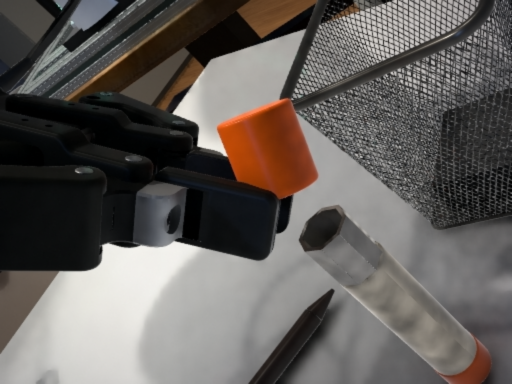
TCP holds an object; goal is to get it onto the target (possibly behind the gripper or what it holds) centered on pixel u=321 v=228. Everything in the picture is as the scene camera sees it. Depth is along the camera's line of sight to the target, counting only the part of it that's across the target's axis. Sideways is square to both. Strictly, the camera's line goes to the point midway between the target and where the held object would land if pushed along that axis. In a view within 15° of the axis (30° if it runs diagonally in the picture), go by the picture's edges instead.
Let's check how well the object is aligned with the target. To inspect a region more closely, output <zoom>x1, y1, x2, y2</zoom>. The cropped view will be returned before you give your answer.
<zoom>170, 50, 430, 310</zoom>
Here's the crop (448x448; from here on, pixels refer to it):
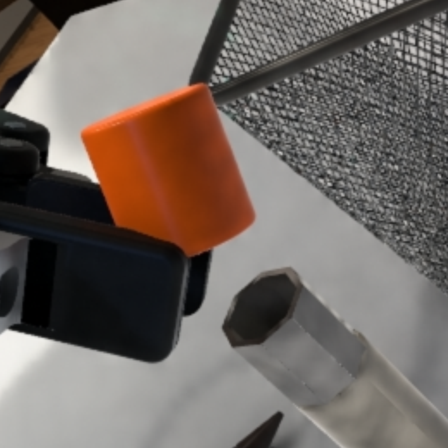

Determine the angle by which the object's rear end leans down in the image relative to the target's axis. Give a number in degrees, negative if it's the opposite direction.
-24

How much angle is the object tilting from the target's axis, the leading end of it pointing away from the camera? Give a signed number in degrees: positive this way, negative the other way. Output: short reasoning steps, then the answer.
If it were straight, the object would be seen about 61° from end-on
It's seen about 79° from end-on
Its rear end leans 79 - 61 = 18° farther from the camera, so its leading end points closer to the camera
Answer: -18

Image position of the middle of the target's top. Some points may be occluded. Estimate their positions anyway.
[261, 306]

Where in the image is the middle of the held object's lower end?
[194, 242]

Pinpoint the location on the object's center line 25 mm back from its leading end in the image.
[145, 113]

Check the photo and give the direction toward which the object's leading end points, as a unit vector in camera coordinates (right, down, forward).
[0.36, 0.92, 0.17]

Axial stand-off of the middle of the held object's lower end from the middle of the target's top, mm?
20.1 mm

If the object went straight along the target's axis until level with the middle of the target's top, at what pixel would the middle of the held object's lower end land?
[260, 306]

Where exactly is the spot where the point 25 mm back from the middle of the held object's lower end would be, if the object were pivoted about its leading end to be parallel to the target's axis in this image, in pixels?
[103, 154]

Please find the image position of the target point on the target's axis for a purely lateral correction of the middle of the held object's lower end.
[195, 242]
